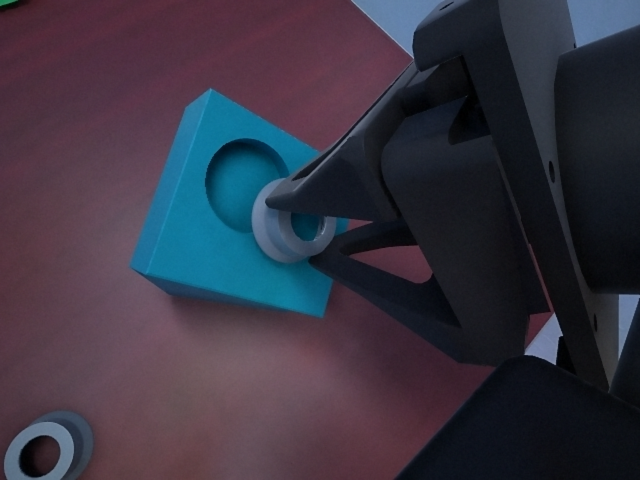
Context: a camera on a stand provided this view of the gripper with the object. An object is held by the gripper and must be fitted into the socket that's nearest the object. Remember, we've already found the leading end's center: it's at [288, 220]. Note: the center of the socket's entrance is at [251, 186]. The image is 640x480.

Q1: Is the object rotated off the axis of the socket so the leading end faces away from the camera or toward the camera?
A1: toward
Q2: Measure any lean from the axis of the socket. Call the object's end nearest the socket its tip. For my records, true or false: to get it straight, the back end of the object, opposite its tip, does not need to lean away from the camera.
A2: True
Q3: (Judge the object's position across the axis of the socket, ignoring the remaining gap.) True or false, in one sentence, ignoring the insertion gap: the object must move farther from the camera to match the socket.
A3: False, it must not move farther from the camera.
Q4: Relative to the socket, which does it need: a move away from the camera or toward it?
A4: toward
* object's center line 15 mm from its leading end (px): [309, 219]
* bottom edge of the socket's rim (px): [256, 233]
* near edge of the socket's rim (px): [205, 188]
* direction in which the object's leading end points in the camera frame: [-0.63, 0.00, 0.78]
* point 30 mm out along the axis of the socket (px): [289, 180]
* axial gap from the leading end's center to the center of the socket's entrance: 0.0032 m
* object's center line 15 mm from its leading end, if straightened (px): [307, 220]
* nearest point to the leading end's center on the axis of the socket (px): [255, 186]
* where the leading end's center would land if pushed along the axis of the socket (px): [285, 220]
